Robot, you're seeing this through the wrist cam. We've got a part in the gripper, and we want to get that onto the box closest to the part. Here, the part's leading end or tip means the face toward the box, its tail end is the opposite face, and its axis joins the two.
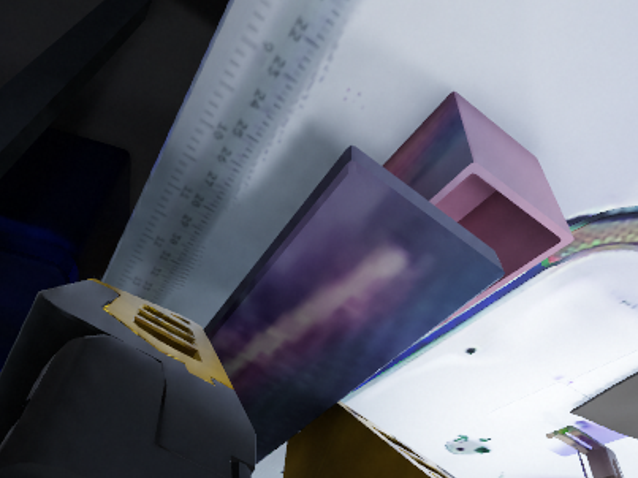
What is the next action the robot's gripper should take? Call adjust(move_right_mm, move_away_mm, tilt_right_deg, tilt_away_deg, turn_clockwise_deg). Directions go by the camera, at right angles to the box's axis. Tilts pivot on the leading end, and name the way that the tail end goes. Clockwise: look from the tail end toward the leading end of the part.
adjust(25.2, 10.5, -1, 8, 0)

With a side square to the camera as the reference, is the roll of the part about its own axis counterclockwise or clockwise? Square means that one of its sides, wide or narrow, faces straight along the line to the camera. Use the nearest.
clockwise

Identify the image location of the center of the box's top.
(377, 315)

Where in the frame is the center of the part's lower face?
(279, 349)

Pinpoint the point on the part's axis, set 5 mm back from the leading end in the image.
(276, 363)

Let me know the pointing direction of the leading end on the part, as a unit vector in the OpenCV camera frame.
[0.15, -0.66, 0.74]

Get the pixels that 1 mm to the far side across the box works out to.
2.4

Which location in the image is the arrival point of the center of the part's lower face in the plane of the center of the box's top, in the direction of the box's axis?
(288, 284)
